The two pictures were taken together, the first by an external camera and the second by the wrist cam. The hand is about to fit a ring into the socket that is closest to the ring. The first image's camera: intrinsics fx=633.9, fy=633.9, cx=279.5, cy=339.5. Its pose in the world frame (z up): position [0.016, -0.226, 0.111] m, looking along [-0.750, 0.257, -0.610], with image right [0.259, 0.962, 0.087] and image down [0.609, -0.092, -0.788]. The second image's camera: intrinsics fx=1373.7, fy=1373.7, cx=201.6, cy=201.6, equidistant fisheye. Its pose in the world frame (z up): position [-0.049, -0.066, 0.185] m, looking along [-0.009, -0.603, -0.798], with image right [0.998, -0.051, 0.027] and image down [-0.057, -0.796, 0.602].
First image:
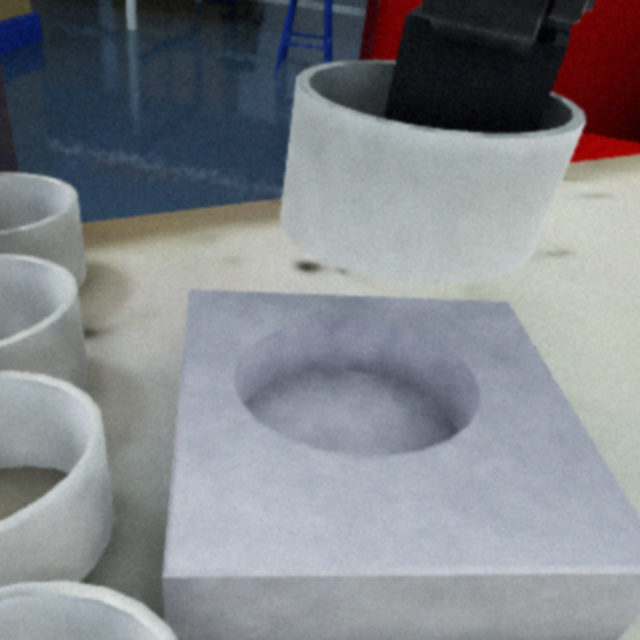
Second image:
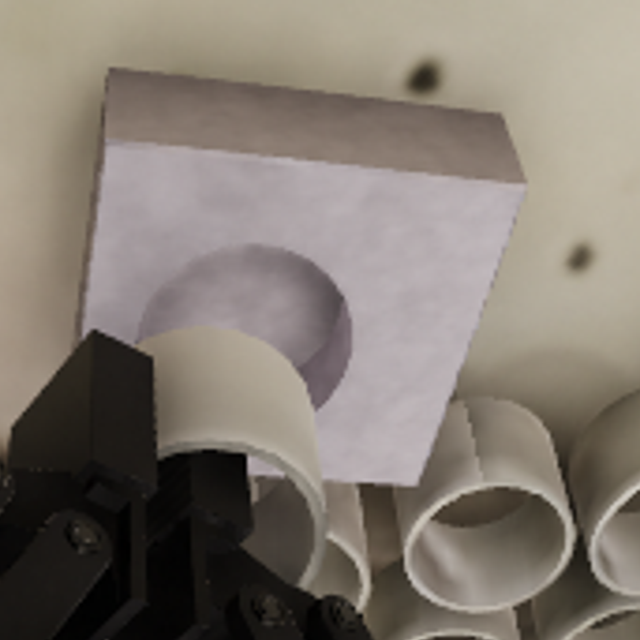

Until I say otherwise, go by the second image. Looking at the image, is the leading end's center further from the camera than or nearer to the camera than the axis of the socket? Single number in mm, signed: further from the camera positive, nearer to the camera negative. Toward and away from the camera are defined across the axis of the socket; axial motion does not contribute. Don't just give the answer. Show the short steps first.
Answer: The second image: leading end at (198, 432), socket at (244, 348)
The first image: leading end at (406, 229), socket at (358, 379)
Let g be the gap along the axis, d the offset away from the second image's camera, and s the offset to the right in the second image
s ≈ -6.4 mm
In the second image it looks 9.7 mm out along the axis: 0.69 g + 0.73 d + 0.02 s = 9.7
In the first image it looks 21.1 mm out along the axis: 0.77 g - 0.31 d - 0.56 s = 21.1
Solving: g = 20.4 mm, d = -5.8 mm
Answer: -5.8
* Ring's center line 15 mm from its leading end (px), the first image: (435, 117)
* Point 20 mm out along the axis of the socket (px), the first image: (384, 259)
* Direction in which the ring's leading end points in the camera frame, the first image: [-0.10, 0.79, 0.61]
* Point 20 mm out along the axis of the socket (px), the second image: (252, 459)
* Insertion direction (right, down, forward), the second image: [-0.03, -0.60, 0.80]
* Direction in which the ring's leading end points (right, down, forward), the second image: [-0.03, -0.59, 0.81]
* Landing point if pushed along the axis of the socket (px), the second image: (194, 319)
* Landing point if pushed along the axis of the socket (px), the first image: (379, 347)
